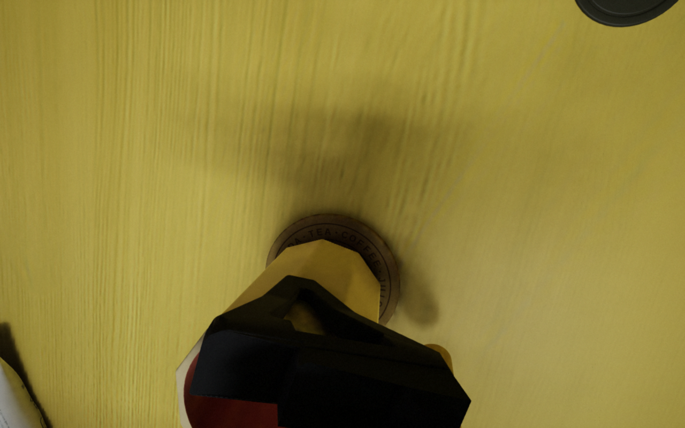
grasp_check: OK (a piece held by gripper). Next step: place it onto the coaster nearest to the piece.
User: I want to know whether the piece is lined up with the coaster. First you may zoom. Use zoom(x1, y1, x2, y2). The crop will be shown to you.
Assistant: zoom(180, 128, 480, 428)
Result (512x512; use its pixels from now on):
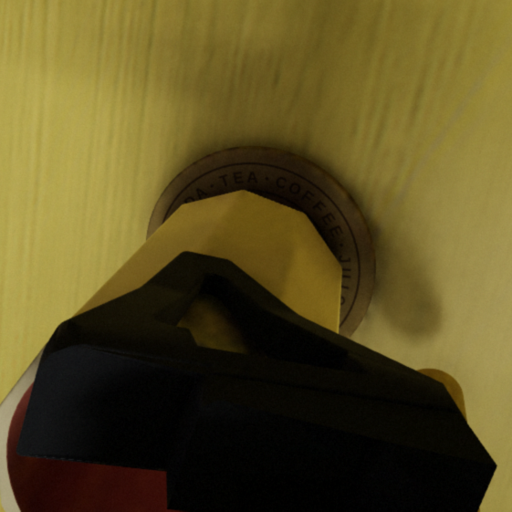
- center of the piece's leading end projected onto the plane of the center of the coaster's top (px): [248, 277]

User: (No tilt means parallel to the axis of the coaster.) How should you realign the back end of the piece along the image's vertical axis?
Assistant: Tilt it up
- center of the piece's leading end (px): [242, 285]

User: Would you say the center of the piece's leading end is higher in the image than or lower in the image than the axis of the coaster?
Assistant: lower
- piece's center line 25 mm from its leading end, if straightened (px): [224, 314]
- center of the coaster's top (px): [255, 264]
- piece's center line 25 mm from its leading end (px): [228, 317]

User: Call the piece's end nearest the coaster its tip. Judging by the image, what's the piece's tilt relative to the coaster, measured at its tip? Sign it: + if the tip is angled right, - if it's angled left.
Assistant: -4°

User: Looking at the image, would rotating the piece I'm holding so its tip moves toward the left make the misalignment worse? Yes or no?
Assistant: Yes
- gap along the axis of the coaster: 8.7 mm
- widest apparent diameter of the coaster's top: 238 px
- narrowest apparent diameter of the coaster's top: 215 px
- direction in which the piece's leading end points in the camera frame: [0.15, -0.23, 0.96]
